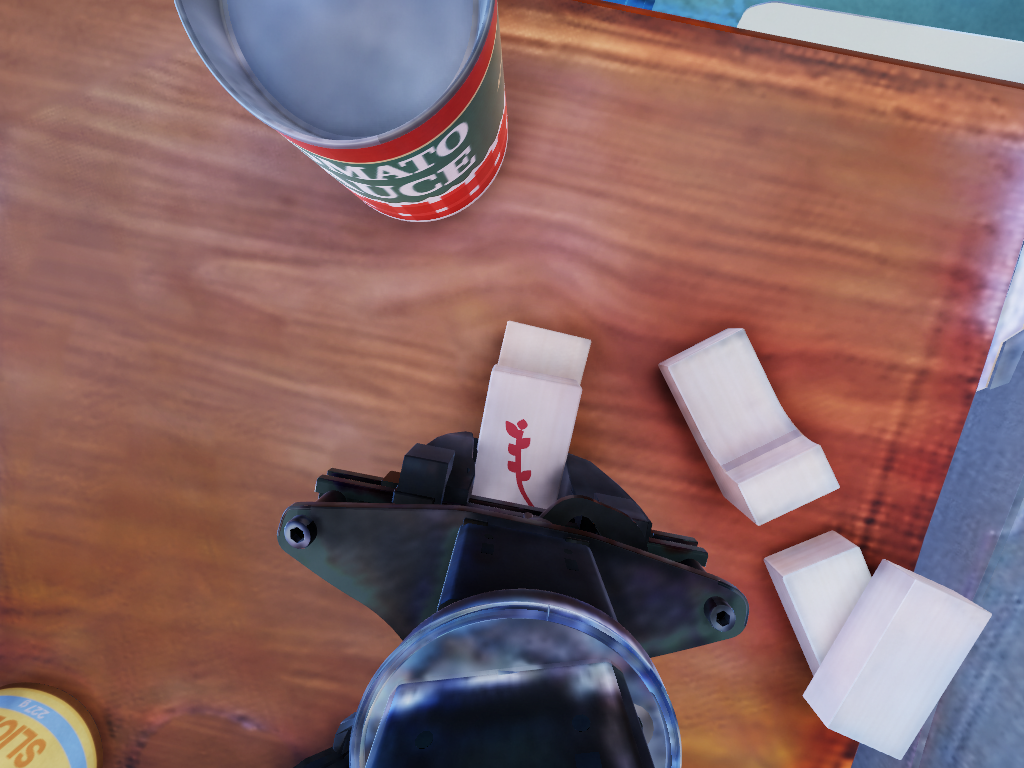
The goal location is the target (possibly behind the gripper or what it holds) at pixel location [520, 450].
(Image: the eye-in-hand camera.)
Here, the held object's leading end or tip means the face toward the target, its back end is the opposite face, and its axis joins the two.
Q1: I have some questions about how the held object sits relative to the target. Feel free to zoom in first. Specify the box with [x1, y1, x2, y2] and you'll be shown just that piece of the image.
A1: [360, 250, 770, 660]
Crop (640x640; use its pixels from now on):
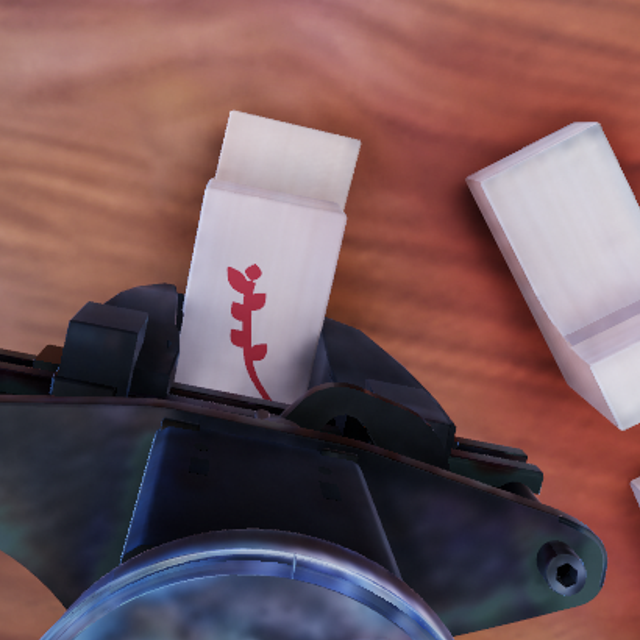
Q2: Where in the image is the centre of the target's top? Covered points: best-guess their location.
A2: (250, 312)
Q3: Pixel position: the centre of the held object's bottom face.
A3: (248, 318)
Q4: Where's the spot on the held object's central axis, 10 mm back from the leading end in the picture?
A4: (248, 333)
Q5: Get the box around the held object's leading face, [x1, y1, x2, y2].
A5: [162, 177, 339, 449]
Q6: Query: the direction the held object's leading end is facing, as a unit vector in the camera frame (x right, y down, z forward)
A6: [0.02, -0.18, 0.98]
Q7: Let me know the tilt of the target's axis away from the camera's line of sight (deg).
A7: 15 degrees
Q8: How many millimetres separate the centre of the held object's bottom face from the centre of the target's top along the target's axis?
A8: 4.0 mm
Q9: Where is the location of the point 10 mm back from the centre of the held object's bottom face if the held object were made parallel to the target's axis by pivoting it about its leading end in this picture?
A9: (247, 330)
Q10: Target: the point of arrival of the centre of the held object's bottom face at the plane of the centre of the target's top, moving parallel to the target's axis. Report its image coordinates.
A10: (248, 313)
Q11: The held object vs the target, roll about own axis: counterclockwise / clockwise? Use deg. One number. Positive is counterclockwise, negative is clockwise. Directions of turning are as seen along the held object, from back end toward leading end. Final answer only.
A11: 2
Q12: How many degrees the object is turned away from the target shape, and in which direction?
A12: 2° counterclockwise
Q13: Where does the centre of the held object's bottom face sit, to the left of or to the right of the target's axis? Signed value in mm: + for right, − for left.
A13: -0.5
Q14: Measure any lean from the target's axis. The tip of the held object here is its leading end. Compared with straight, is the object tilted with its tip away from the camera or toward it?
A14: It's tilted with its tip toward the camera.
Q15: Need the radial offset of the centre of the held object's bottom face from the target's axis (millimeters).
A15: 0.5 mm
